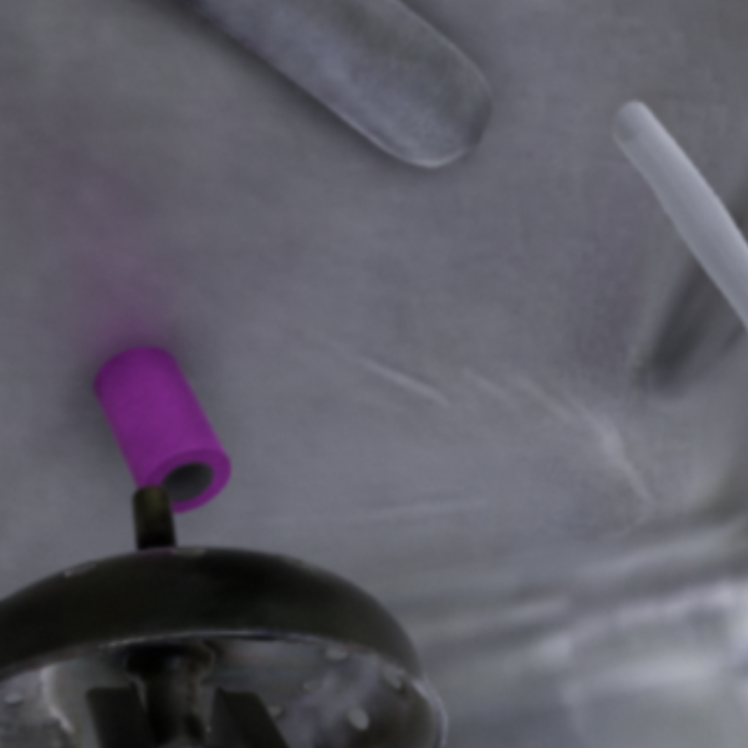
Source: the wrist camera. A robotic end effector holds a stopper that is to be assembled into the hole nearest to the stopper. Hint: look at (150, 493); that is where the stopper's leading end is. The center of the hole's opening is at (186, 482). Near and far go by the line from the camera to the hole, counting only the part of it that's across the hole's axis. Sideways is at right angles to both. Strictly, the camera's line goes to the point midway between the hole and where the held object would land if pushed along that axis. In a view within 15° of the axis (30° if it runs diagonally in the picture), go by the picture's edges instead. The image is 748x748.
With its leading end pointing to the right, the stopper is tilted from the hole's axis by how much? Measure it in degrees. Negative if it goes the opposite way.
+13.7
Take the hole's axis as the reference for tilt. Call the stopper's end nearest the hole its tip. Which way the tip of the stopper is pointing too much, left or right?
It points too much to the right.
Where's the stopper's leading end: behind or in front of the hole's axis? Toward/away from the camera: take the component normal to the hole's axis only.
in front
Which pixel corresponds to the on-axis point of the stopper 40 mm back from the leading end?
(173, 703)
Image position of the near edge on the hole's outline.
(180, 467)
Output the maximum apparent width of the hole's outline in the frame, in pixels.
50 px
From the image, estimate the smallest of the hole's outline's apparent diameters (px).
30 px
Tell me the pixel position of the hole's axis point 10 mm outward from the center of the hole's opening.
(207, 524)
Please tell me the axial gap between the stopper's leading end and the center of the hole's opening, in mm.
4 mm
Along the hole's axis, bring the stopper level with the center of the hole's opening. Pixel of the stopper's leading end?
(142, 476)
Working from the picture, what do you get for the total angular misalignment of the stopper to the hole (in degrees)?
14.0°
